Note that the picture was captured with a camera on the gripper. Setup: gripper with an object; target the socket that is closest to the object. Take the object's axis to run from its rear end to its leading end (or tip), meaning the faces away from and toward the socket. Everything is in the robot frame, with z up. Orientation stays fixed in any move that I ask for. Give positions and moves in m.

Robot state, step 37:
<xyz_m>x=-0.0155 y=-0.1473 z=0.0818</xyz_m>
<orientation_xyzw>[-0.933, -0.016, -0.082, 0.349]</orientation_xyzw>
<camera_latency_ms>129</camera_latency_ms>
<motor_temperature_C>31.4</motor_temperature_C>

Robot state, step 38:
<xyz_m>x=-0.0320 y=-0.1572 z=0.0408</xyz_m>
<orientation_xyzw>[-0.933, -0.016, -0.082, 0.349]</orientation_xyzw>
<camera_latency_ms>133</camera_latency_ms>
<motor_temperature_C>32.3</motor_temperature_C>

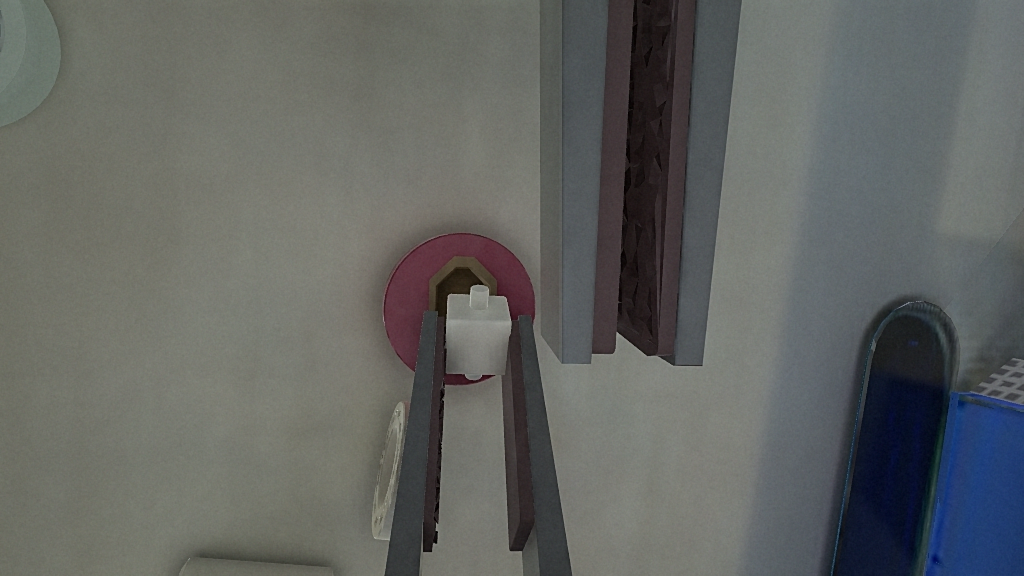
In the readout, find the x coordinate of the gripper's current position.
-0.0320 m

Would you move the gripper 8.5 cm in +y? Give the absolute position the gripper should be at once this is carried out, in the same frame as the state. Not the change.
x=-0.0320 y=-0.0722 z=0.0408
